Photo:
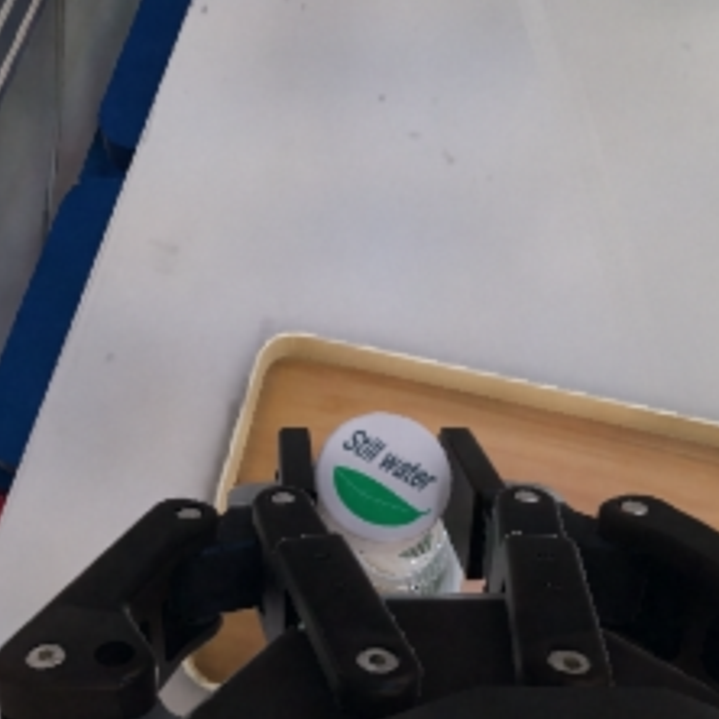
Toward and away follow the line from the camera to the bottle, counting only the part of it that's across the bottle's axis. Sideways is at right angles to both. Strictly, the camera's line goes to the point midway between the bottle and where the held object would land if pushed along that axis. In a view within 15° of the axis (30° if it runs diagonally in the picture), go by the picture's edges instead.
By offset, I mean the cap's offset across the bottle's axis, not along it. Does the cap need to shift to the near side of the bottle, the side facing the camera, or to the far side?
far
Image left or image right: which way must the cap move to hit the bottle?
Image right
